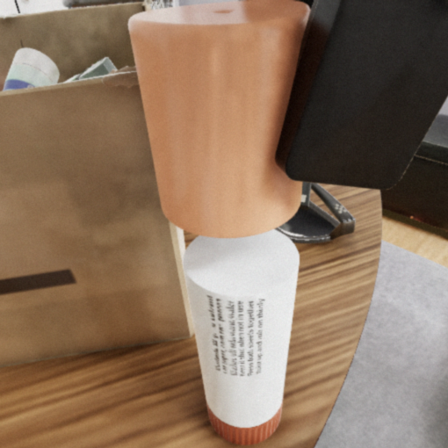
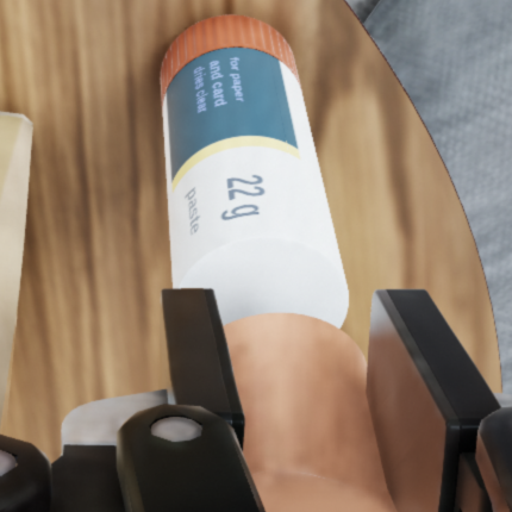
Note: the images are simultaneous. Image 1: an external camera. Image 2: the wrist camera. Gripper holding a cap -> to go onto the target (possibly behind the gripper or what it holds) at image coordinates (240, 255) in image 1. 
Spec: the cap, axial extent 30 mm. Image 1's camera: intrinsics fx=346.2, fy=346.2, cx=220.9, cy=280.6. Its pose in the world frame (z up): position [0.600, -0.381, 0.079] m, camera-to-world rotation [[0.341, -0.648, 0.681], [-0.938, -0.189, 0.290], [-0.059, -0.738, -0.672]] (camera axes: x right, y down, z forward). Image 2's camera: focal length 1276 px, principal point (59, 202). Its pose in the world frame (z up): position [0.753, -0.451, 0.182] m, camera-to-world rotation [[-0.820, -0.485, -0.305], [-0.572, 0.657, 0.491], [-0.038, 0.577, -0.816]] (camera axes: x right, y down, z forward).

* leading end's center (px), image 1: (230, 197)
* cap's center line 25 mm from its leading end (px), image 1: (225, 50)
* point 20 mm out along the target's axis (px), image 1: (238, 173)
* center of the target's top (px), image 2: (261, 306)
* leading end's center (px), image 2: (272, 384)
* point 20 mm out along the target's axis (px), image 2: (273, 397)
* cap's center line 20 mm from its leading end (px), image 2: (290, 488)
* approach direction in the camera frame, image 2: [0.04, -0.58, 0.82]
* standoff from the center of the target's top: 15.3 mm
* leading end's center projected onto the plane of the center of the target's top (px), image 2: (262, 316)
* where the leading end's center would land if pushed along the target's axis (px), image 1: (233, 257)

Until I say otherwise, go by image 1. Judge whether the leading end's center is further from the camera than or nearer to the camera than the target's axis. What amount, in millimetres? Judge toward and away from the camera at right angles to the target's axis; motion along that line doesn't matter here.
nearer, 0.9 mm

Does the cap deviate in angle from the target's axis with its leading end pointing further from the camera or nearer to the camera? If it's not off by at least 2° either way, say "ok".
ok

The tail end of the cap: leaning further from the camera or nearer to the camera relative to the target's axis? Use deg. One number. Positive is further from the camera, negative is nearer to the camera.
-1.1

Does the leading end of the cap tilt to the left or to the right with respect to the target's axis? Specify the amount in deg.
left, 0.5°
